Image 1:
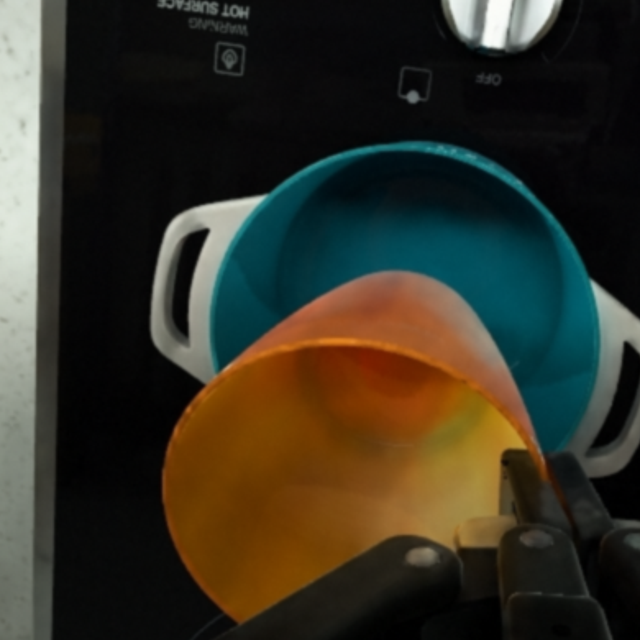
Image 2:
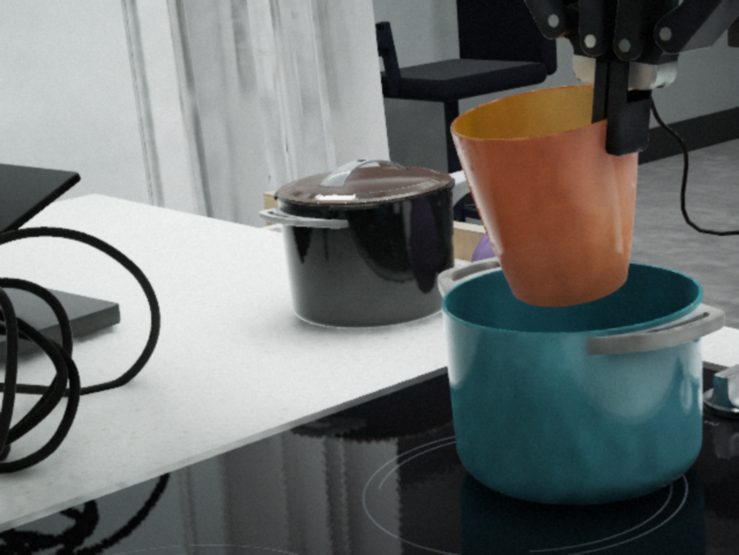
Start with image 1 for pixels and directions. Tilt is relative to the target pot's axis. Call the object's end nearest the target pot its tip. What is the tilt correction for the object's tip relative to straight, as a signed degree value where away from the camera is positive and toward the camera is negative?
+8°

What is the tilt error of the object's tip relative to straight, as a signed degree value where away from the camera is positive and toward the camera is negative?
-8°
